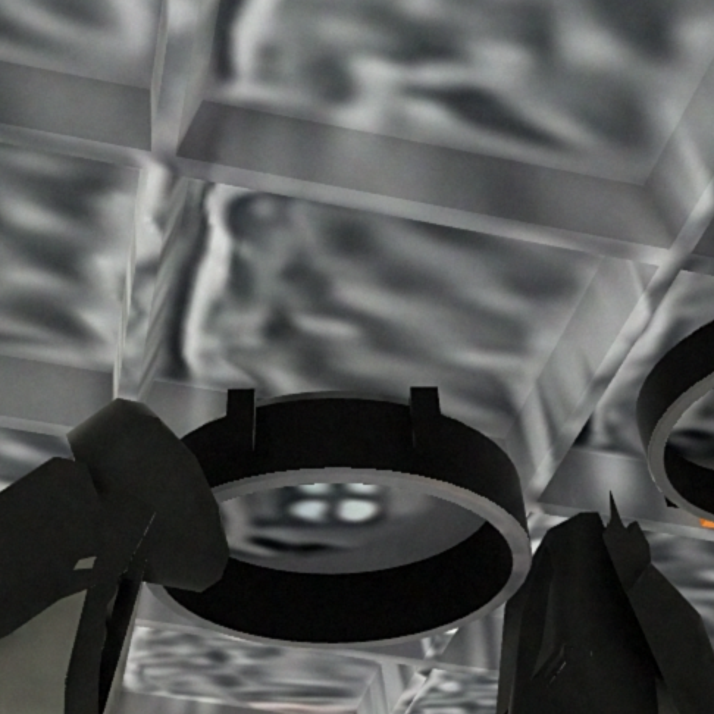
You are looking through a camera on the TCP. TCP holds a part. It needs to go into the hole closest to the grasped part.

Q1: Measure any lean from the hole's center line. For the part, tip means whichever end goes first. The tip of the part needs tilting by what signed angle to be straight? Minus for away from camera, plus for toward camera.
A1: -6°
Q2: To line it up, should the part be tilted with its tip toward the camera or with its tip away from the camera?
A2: Tilt it 6° with its tip away from the camera.
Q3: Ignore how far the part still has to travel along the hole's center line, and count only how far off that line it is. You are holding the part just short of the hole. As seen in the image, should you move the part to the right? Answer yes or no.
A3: Yes
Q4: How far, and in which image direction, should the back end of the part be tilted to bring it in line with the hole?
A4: 2° to the left
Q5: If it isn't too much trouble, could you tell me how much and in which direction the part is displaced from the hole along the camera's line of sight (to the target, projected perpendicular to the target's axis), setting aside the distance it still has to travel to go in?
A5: 3 mm toward the camera
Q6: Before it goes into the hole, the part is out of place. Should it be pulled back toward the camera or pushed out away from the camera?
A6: Pushed out
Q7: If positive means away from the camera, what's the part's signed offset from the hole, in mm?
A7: -3 mm
